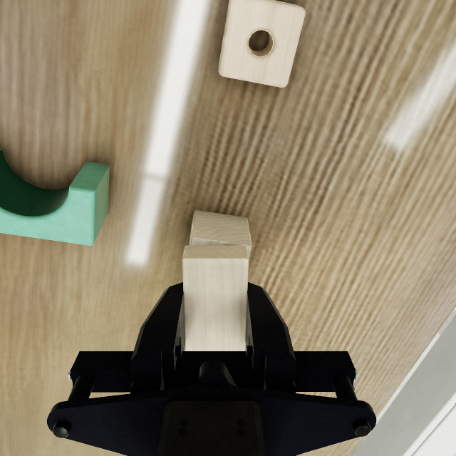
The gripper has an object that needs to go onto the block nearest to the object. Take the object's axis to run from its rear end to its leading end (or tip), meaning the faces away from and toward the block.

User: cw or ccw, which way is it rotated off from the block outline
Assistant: ccw

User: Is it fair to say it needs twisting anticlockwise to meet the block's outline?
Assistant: No

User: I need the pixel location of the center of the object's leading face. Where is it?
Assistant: (215, 299)

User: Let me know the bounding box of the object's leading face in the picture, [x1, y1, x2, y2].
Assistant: [184, 244, 246, 349]

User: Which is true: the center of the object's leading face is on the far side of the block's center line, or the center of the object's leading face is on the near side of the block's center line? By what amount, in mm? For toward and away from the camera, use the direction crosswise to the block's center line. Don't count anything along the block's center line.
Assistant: far side, 0.2 mm

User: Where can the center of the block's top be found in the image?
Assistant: (212, 290)

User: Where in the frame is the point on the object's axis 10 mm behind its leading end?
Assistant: (215, 311)

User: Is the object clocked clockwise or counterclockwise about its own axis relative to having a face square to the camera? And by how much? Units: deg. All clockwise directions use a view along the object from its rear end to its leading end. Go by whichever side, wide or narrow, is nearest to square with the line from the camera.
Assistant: counterclockwise, 1°

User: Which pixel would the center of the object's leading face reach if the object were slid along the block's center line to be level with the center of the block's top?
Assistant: (215, 290)

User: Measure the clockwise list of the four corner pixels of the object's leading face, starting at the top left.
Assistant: (184, 244), (246, 244), (243, 349), (188, 348)

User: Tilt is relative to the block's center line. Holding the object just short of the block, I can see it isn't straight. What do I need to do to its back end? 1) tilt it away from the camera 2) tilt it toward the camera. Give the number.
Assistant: 1

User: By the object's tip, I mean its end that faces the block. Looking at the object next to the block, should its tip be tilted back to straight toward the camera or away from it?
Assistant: Its tip should be tilted back toward the camera.

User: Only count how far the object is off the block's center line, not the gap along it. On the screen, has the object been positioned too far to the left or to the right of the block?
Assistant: It has been positioned too far to the right.

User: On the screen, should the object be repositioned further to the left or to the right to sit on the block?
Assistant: It should be repositioned further to the left.

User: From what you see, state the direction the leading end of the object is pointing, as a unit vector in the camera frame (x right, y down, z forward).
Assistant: [-0.01, -0.39, 0.92]

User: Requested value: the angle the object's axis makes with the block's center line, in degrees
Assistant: 10°
